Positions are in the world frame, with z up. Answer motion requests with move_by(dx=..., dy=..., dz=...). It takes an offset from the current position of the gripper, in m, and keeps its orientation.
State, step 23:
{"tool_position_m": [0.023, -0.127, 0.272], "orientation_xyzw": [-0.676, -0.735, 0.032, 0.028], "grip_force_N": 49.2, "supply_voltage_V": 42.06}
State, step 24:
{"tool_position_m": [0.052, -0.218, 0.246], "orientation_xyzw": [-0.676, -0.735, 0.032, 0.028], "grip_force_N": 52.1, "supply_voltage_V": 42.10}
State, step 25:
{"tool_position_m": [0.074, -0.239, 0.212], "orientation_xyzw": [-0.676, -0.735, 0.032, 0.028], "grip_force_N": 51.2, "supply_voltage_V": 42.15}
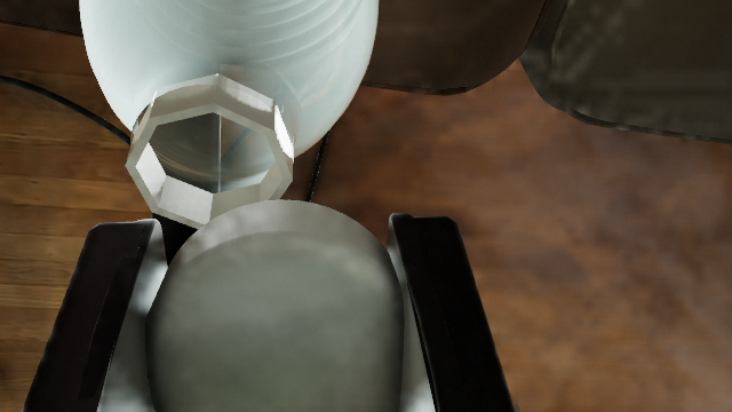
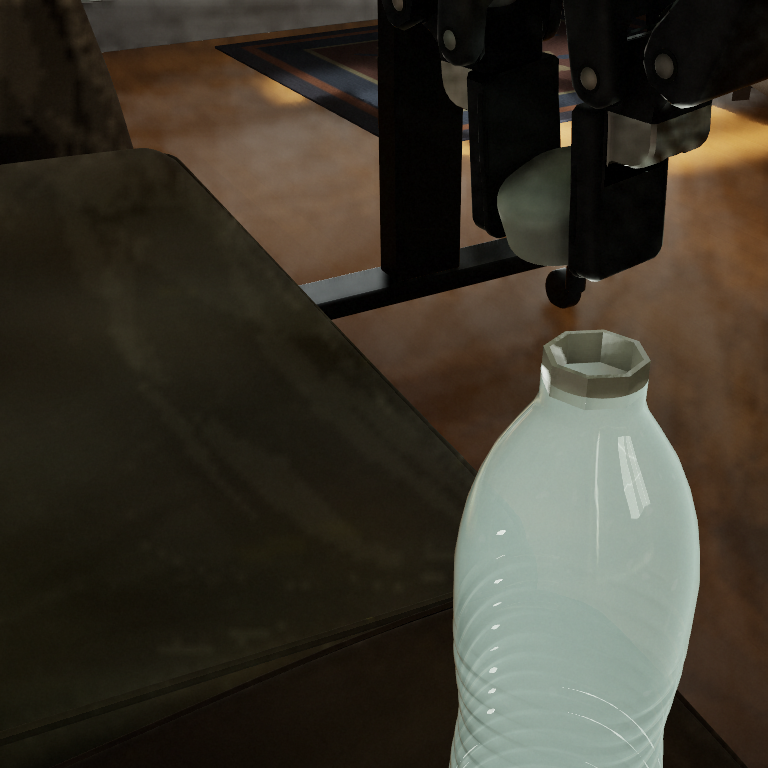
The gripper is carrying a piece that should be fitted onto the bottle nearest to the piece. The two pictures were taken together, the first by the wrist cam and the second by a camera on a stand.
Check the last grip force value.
51.2 N
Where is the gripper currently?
[0.074, -0.239, 0.212]
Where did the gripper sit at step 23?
[0.023, -0.127, 0.272]
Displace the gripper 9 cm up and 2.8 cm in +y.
move_by(dx=0.000, dy=0.028, dz=0.090)
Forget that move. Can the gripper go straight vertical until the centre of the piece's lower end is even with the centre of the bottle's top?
move_by(dx=0.000, dy=0.000, dz=-0.028)
